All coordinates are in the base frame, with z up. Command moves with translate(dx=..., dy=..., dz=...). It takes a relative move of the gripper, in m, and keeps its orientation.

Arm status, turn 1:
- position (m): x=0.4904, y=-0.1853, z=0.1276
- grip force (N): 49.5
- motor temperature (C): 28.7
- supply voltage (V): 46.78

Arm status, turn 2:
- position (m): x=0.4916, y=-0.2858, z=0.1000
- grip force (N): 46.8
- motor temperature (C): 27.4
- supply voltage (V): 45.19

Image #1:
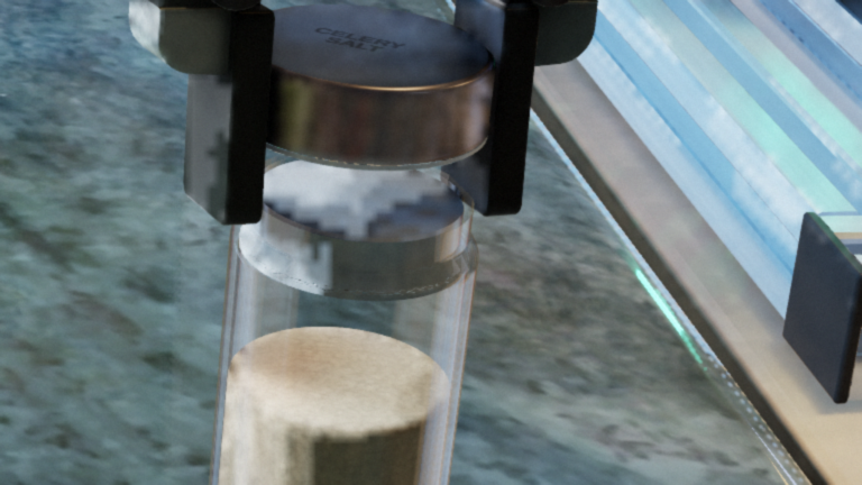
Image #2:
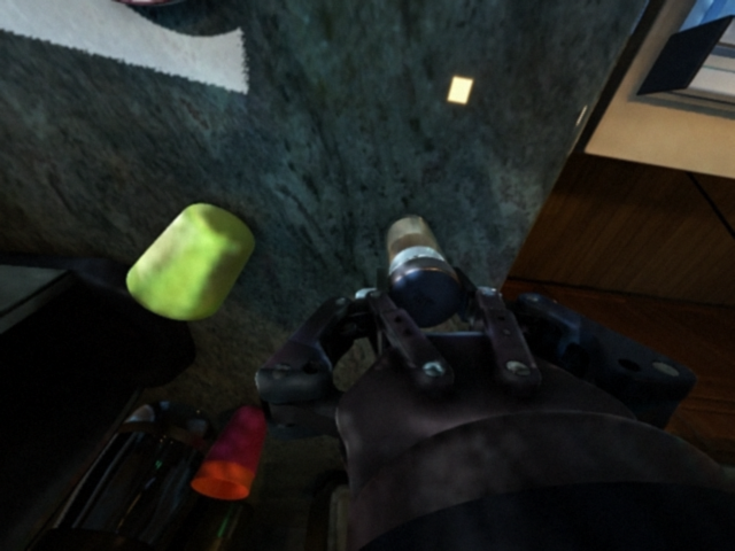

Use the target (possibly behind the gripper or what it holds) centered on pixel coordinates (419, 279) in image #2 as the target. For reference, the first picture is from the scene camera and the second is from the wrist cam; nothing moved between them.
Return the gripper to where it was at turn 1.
translate(dx=-0.0012, dy=0.1005, dz=0.0276)
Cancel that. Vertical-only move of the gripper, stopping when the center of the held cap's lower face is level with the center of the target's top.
translate(dx=0.0000, dy=0.0000, dz=-0.0123)
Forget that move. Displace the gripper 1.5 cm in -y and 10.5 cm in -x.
translate(dx=-0.1050, dy=-0.0150, dz=0.0000)
